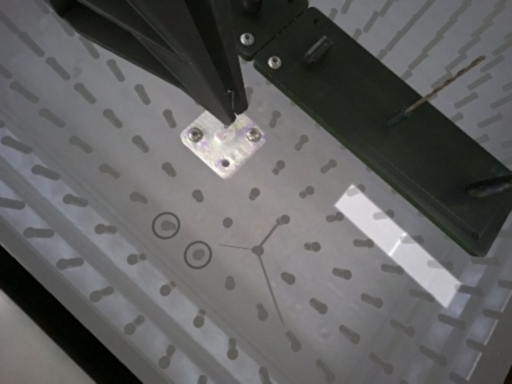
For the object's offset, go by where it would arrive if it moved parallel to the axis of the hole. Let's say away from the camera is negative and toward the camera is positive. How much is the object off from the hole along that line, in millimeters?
-2 mm

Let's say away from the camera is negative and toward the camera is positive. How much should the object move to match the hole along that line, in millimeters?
+2 mm

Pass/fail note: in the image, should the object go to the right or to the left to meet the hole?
To the left
